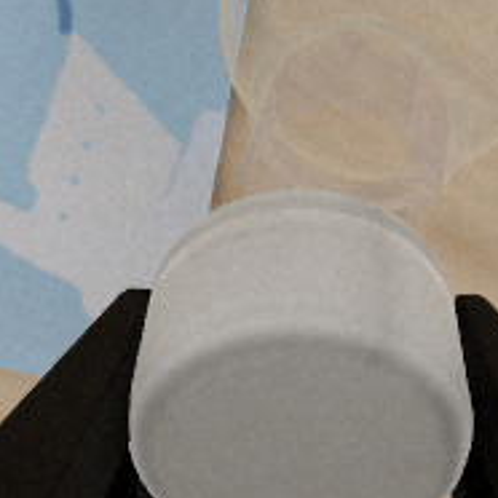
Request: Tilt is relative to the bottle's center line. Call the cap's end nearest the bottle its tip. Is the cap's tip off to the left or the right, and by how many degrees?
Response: The left, 10°

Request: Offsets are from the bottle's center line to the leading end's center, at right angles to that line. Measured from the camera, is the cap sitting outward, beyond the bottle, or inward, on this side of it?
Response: Inward

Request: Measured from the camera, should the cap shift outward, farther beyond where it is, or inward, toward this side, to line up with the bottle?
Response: Outward

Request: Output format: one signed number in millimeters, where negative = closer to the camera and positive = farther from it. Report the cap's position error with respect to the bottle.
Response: -2.0
